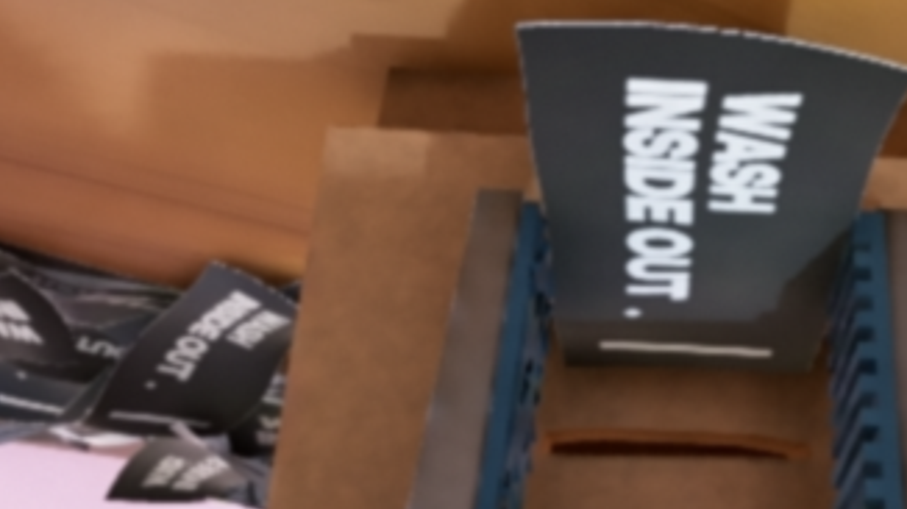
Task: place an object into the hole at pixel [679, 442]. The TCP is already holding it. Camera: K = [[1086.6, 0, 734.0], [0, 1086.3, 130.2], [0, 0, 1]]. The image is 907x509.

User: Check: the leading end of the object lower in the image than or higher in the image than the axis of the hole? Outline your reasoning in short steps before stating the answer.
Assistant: Leading end at x=686, y=368, hole at x=679, y=442
Gap along the axis ≈ 1.9 mm
Pushed straight in, it lands at x=686, y=370
Its miss has a component of 72.4 px toward the top of the picture
Scale that way ≈ 6.26 px/mm
Offset = 72.4 / 6.26 = 11.6 mm
Answer: Higher

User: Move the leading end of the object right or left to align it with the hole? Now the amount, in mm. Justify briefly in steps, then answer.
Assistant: Leading end at x=686, y=368, hole at x=679, y=442
Gap along the axis ≈ 1.9 mm
Pushed straight in, it lands at x=686, y=370
Its miss has a component of 5.9 px right
Scale that way ≈ 6.09 px/mm
Offset = 5.9 / 6.09 = 1.0 mm
Answer: Left, 1.0 mm

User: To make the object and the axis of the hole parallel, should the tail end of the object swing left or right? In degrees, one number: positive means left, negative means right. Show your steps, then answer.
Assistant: Leading end at x=686, y=368
50 mm back along its center line: x=700, y=220
If it were straight, that would be at x=717, y=312
The difference has a component of 16.8 px left
At about 8.06 px/mm, that's 16.8 / 8.06 = 2.1 mm
Its tail end leans asin(2.1 / 50) = 2° that way, so its leading end points right
Answer: -2

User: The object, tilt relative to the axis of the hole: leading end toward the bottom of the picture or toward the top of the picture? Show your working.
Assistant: Leading end at x=686, y=368
50 mm back along its center line: x=700, y=220
If it were straight, that would be at x=717, y=312
The difference has a component of 93.6 px toward the top of the picture
At about 7.94 px/mm, that's 93.6 / 7.94 = 11.8 mm
Its tail end leans asin(11.8 / 50) = 14° that way, so its leading end points toward the bottom of the picture
Answer: Down

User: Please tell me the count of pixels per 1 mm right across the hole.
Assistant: 6.2

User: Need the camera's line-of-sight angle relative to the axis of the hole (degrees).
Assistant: 6°
